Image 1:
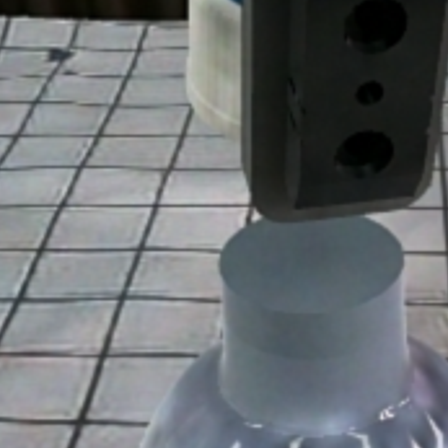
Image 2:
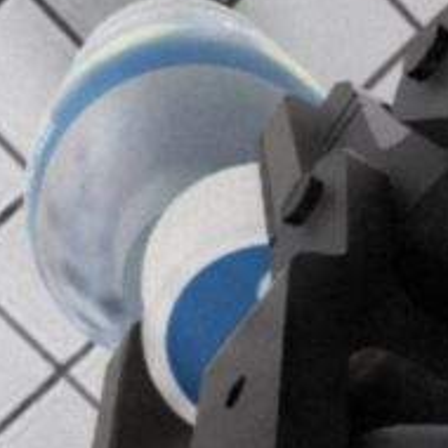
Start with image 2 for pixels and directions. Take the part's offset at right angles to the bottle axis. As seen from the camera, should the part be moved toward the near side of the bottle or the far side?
far
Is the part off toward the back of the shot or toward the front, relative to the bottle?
Toward the front
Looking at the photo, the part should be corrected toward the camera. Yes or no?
No
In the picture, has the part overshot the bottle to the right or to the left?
It has overshot to the right.
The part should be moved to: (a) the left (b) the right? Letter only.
a
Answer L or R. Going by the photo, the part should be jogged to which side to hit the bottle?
L
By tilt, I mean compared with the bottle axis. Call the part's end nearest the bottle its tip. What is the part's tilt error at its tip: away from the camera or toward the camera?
The tip is off by 9° toward the camera.
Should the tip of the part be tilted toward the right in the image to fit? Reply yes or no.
no
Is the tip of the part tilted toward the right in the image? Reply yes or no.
yes
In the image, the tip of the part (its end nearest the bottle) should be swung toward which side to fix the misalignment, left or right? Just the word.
left
